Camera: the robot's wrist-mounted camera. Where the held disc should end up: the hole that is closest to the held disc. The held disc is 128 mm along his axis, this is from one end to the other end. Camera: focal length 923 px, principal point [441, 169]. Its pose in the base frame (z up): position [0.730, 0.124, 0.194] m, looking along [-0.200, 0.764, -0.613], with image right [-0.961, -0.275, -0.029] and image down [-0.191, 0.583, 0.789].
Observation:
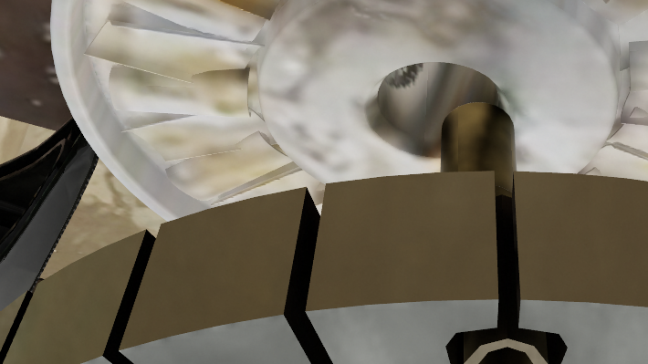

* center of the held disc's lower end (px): [477, 129]
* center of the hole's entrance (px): [437, 113]
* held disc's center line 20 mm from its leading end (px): [479, 208]
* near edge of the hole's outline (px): [437, 63]
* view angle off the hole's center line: 49°
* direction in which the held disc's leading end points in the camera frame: [0.02, -0.68, 0.73]
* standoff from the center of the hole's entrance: 1.4 mm
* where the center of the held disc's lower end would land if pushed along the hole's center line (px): [477, 123]
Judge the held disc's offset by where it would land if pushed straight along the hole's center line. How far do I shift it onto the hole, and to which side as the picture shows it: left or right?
7.3 mm to the left
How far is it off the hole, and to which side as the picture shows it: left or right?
7.3 mm to the right
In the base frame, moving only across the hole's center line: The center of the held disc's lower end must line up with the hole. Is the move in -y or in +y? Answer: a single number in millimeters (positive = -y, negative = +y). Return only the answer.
+0.5
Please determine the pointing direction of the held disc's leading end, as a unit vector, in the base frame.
[-0.03, 0.16, -0.99]
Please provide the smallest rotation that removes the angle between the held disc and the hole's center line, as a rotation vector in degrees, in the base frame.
[-9, -2, 0]
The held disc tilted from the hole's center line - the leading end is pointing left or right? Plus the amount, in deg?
1° left
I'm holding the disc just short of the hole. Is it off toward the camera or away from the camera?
It's off away from the camera.
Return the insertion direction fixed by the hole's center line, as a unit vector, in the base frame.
[0.00, 0.00, -1.00]
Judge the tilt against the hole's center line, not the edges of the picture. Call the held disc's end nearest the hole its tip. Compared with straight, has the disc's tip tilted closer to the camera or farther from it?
Farther from the camera.
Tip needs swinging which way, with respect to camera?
Toward the camera.
